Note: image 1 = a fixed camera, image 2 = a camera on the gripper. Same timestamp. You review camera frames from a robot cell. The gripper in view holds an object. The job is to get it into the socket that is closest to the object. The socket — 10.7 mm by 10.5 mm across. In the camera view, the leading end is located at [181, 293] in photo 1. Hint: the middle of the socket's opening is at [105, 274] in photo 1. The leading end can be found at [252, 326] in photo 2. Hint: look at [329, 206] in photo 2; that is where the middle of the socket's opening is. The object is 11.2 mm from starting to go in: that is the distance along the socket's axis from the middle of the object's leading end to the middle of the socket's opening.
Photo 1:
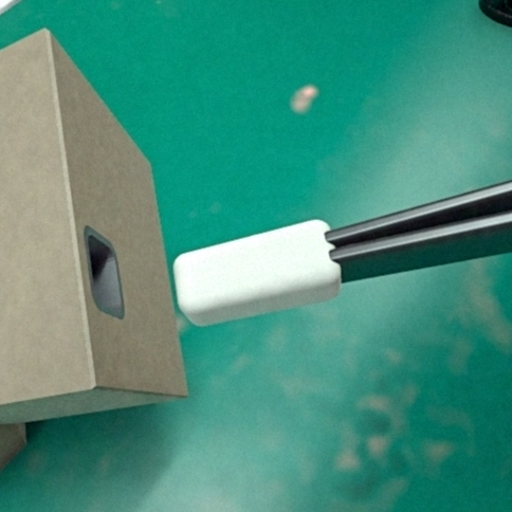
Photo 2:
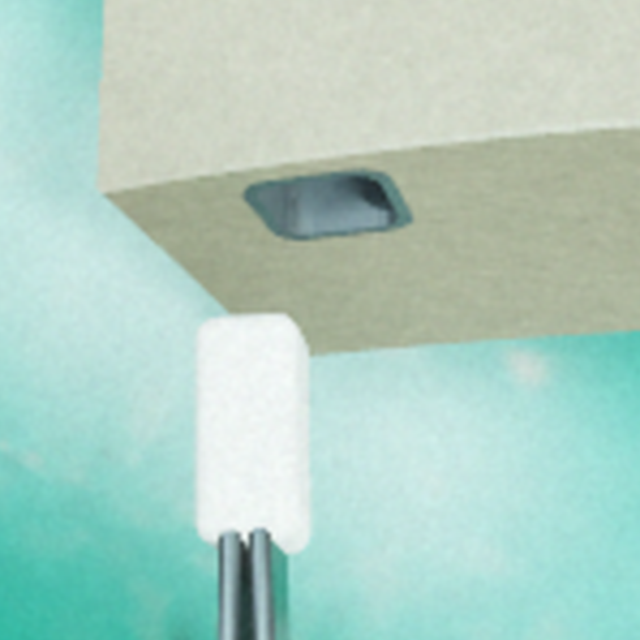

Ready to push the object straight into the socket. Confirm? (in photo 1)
No. Twist the object 8° counterclockwise, as seen from its tail end. Move the object 5.2 mm toward the top of the picture and 3.9 mm to the far side. Then slide it straight in.
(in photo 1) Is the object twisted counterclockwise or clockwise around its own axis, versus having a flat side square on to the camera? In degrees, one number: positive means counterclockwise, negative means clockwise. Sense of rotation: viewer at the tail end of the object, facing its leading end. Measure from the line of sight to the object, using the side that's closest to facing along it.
-22
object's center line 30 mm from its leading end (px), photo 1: [443, 233]
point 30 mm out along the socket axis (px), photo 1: [323, 216]
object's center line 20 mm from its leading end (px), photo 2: [254, 561]
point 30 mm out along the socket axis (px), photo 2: [334, 546]
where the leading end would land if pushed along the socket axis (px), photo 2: [253, 205]
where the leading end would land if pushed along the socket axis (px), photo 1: [105, 311]
